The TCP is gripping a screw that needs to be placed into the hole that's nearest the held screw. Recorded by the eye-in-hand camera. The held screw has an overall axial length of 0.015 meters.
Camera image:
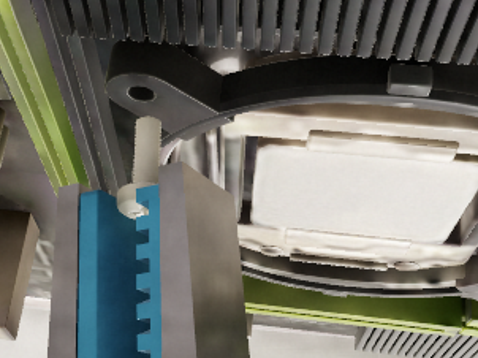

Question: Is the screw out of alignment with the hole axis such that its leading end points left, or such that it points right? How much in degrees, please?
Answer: left, 6°
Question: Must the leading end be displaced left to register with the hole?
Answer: yes
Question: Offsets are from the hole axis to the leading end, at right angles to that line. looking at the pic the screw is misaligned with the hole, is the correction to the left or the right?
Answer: to the left
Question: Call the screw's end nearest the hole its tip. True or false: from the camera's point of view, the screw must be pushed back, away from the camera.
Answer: True
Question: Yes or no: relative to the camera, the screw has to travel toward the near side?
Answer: No
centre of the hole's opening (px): (141, 94)
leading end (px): (148, 120)
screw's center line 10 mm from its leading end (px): (146, 180)
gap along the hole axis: 5.5 mm
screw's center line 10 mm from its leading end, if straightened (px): (138, 179)
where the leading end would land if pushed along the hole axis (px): (153, 89)
